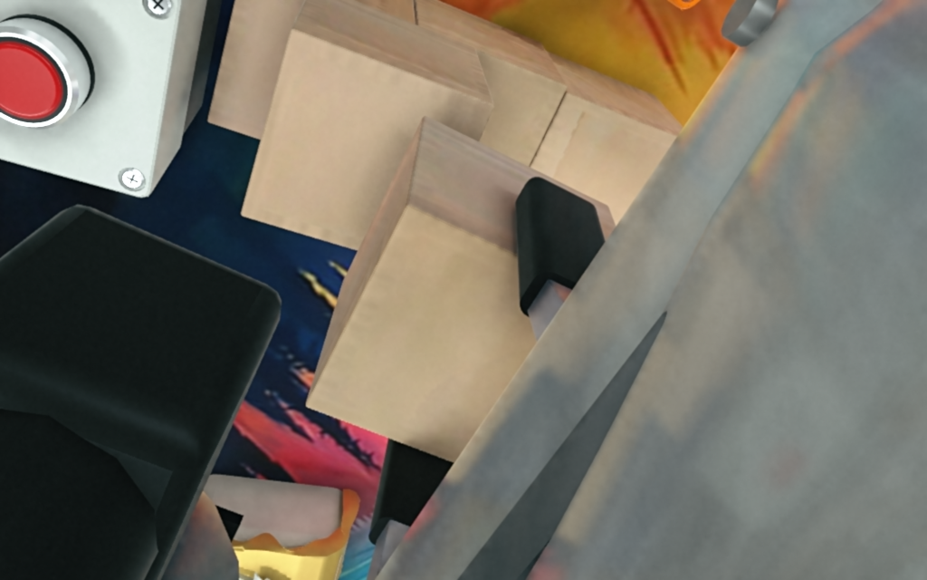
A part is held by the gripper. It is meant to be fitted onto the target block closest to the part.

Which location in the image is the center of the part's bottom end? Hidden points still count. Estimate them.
(471, 245)
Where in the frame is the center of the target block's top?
(490, 140)
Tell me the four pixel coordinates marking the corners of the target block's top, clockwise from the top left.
(475, 48), (569, 85), (503, 220), (417, 192)
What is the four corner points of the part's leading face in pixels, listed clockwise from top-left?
(424, 113), (609, 205), (510, 353), (342, 282)
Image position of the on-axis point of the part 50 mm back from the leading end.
(471, 342)
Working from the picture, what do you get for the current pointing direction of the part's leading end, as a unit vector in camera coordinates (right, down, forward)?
[0.01, -0.51, 0.86]
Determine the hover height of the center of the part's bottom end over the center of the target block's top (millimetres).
72 mm
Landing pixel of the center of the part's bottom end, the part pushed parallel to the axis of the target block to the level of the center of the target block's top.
(454, 149)
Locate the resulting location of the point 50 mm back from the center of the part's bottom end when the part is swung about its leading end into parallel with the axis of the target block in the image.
(490, 350)
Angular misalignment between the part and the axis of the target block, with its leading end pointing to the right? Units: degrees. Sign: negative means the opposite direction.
4.4
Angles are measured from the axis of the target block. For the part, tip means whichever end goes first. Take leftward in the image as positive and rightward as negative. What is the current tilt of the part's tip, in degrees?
-4.4°
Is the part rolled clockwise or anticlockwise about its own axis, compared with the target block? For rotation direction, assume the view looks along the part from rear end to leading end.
clockwise
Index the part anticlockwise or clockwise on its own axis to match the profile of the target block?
anticlockwise
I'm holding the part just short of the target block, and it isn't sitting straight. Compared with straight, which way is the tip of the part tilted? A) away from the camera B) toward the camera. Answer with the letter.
A
